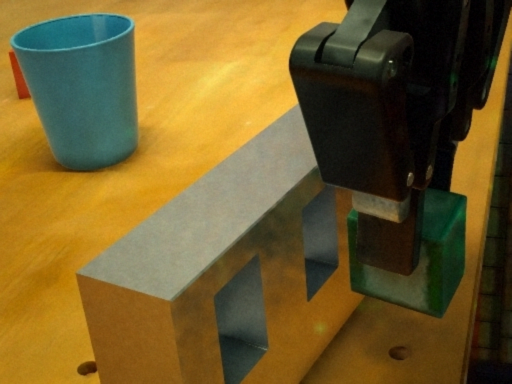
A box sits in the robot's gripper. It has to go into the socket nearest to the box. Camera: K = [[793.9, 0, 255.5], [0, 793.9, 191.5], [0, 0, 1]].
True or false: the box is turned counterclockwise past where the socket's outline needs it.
True

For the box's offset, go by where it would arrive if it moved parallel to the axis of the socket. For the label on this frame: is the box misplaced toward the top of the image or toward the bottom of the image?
Top

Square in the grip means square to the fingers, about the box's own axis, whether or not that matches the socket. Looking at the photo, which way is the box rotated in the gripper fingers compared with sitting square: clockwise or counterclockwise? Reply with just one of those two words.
counterclockwise

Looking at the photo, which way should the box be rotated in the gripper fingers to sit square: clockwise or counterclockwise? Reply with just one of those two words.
clockwise

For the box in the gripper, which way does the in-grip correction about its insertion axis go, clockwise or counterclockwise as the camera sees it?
clockwise

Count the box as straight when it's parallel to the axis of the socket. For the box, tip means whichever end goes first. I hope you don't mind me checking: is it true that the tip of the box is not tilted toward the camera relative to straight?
No

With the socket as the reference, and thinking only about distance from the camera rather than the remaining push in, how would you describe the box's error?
Further from the camera than the target

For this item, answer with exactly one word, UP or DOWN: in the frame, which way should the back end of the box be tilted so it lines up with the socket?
UP

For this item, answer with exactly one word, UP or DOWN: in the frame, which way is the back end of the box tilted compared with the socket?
DOWN

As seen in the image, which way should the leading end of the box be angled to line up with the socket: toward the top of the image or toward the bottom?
bottom
